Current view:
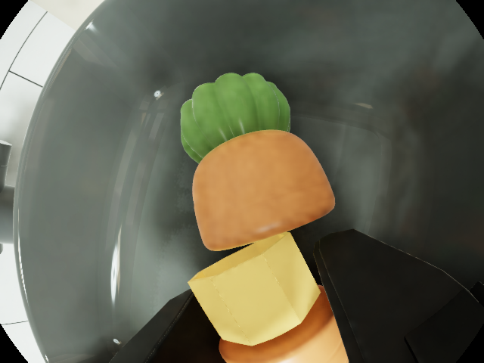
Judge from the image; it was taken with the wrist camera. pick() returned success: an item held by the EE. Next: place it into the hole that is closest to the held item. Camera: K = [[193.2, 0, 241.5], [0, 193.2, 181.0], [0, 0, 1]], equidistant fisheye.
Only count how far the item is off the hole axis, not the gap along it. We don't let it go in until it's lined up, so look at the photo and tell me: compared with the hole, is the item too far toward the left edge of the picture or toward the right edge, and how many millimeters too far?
Toward the left edge, 11 mm
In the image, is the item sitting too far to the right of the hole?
No
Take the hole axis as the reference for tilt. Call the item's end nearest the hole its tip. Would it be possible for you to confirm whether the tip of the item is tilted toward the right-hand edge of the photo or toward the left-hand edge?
It is tilted toward the left-hand edge.
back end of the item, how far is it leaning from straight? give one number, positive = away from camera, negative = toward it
+2°
